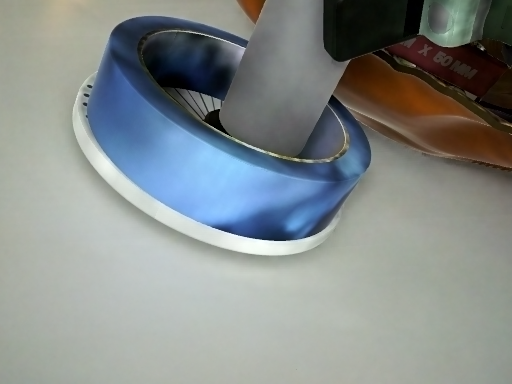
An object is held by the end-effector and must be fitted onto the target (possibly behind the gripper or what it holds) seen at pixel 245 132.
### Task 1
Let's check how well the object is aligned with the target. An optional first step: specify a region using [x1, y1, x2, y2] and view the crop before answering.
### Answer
[120, 0, 360, 240]
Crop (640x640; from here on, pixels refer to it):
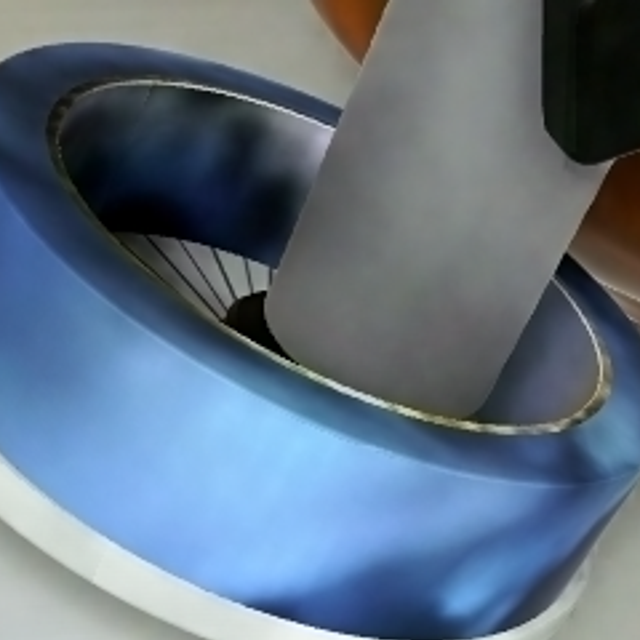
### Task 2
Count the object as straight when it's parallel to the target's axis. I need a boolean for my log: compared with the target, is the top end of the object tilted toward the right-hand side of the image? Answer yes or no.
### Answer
no
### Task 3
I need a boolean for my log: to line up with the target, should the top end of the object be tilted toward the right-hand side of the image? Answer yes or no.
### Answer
yes
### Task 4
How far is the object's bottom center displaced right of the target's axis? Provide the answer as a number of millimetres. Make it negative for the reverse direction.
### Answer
4
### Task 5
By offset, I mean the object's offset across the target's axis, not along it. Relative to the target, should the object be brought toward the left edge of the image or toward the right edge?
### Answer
It should be brought toward the left edge.
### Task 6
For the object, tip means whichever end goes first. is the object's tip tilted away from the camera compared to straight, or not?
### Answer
yes
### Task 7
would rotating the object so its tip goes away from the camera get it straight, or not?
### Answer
no
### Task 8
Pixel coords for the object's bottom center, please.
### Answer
(378, 344)
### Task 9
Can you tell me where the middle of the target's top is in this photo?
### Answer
(334, 352)
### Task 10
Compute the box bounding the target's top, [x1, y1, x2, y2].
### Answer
[229, 285, 435, 423]
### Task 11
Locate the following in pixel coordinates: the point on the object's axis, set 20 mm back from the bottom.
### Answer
(440, 212)
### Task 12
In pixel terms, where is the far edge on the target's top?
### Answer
(357, 312)
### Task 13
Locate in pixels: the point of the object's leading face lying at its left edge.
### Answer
(268, 291)
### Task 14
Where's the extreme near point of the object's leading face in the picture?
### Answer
(350, 398)
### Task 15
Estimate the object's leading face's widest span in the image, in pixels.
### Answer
242
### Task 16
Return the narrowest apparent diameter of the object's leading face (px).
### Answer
115
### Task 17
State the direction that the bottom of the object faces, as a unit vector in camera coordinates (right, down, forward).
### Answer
[-0.37, 0.74, 0.56]
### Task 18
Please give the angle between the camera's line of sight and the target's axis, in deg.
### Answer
64.5
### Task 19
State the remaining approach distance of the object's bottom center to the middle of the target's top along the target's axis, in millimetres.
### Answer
4 mm
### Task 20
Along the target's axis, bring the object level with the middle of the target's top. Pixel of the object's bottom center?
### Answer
(365, 367)
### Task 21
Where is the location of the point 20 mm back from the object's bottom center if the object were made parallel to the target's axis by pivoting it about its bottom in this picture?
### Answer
(448, 213)
